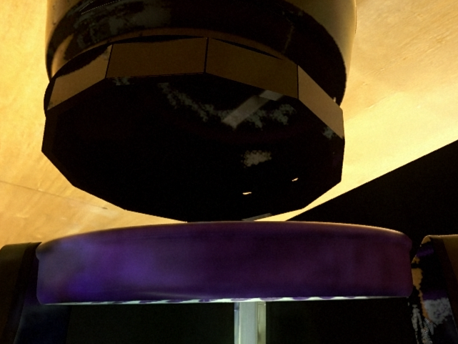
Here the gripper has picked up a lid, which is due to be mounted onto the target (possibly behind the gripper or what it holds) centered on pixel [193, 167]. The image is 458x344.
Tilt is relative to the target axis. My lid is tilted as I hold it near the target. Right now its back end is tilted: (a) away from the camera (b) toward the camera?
a

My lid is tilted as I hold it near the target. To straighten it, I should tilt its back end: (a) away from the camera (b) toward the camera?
b

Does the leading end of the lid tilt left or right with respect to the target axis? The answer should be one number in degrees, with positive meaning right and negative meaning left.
-5.2

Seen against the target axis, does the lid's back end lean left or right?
right

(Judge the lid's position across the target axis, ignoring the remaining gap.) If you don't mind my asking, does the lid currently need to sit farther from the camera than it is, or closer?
closer

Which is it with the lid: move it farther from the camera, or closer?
Move it closer to the camera, 1.9 mm.
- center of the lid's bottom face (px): (223, 249)
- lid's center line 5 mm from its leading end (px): (223, 276)
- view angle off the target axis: 62.2 deg
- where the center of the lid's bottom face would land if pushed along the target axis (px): (227, 174)
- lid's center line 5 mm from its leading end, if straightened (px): (221, 275)
